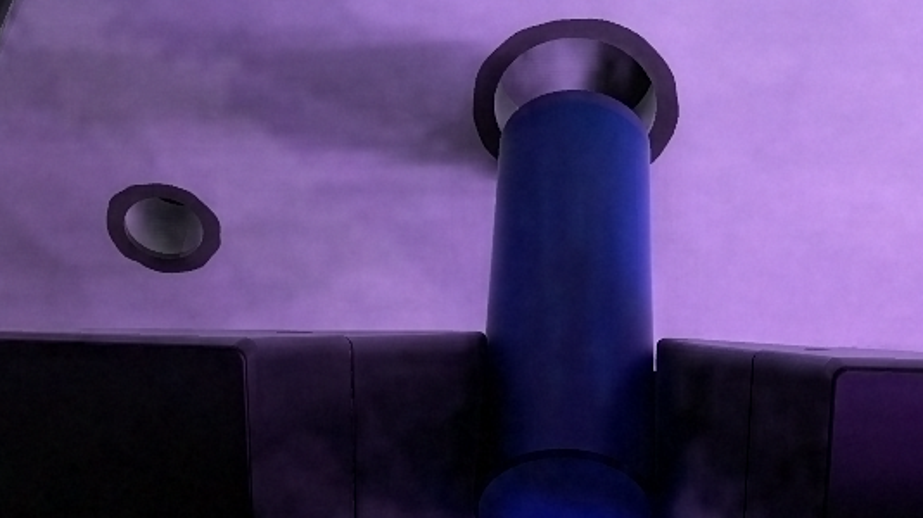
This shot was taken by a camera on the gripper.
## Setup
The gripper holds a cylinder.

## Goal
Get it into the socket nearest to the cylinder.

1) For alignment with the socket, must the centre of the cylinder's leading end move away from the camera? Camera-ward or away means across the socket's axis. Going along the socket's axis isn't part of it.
No
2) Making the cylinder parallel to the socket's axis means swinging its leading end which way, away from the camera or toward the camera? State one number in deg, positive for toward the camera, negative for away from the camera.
-3.9
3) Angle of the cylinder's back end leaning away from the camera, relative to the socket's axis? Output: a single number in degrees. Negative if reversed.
3.9
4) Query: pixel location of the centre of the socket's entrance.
[575, 106]
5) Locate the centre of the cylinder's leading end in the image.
[574, 146]
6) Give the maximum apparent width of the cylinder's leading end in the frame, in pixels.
150
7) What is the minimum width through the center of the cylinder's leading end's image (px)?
115
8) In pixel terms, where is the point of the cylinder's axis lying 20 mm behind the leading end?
[571, 277]
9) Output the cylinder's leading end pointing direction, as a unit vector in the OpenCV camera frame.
[0.02, -0.70, 0.72]
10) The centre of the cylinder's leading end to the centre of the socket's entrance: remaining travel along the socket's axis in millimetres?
3 mm
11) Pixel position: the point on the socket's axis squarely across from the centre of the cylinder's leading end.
[574, 124]
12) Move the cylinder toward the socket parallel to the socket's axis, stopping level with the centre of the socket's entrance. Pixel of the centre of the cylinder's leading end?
[575, 128]
